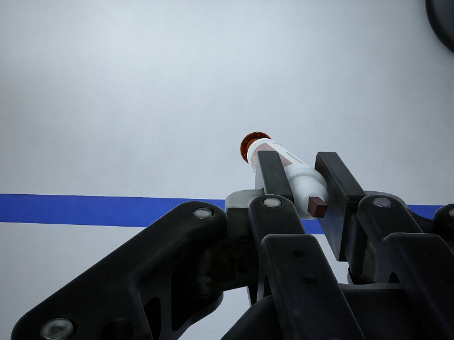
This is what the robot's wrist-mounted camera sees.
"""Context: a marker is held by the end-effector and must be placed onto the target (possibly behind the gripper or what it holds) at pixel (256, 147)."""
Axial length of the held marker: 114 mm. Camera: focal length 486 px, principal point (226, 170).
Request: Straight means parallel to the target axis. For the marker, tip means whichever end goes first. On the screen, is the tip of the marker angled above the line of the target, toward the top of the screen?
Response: Yes

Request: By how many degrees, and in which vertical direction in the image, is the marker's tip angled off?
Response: 12.7° up

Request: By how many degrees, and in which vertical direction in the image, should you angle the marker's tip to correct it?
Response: 12.7° down

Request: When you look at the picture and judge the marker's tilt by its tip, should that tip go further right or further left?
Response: The tip should go further right.

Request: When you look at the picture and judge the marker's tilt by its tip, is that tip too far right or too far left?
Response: The tip is too far left.

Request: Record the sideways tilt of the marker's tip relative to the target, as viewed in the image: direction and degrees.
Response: Left, 13.0°

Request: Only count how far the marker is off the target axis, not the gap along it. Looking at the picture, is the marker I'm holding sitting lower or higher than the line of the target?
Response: lower

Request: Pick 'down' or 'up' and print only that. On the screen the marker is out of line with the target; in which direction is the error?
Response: down

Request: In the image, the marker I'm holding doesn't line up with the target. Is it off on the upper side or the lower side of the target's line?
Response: lower

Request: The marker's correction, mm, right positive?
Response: -4.6 mm
